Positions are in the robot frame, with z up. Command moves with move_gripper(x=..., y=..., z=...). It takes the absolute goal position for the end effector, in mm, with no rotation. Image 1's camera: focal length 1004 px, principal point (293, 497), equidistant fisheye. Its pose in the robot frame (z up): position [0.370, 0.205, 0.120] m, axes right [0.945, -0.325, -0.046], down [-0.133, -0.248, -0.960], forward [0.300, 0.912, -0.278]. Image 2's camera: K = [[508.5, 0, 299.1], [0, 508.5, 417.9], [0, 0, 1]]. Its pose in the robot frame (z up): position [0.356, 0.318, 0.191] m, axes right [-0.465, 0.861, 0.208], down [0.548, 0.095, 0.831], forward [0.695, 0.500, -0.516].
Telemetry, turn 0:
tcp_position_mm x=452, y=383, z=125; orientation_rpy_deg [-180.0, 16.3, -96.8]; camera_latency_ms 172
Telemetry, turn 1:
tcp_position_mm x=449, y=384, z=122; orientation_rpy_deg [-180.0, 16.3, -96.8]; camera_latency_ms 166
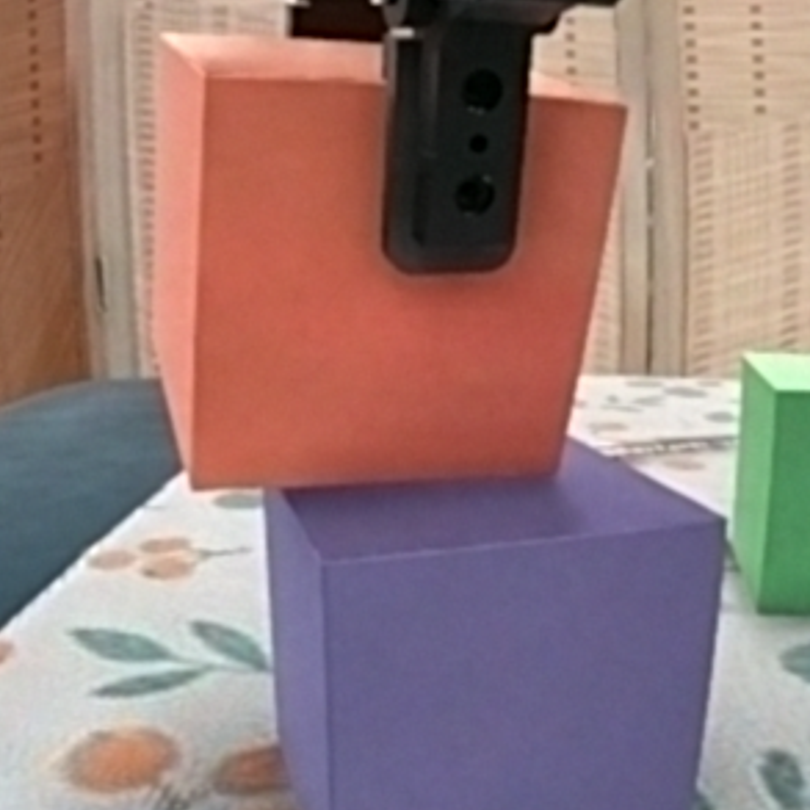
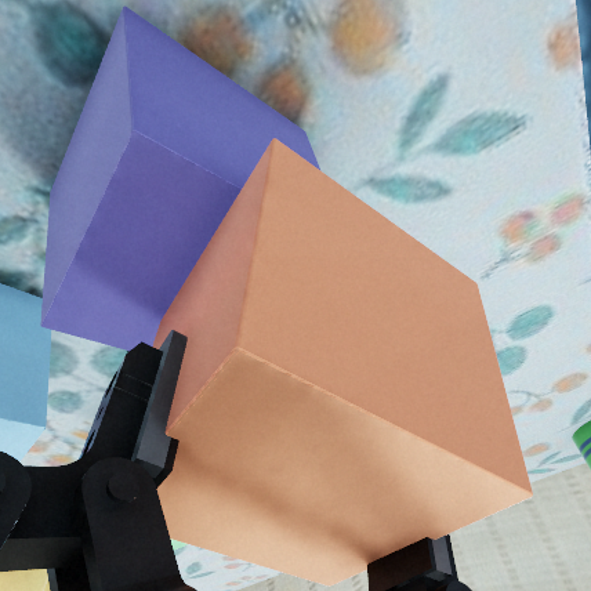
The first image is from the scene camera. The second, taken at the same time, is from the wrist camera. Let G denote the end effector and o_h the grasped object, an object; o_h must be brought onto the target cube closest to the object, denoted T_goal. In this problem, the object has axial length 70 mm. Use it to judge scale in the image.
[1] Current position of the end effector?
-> x=449, y=384, z=122
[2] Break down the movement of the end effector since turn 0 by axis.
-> x=-3, y=1, z=-3
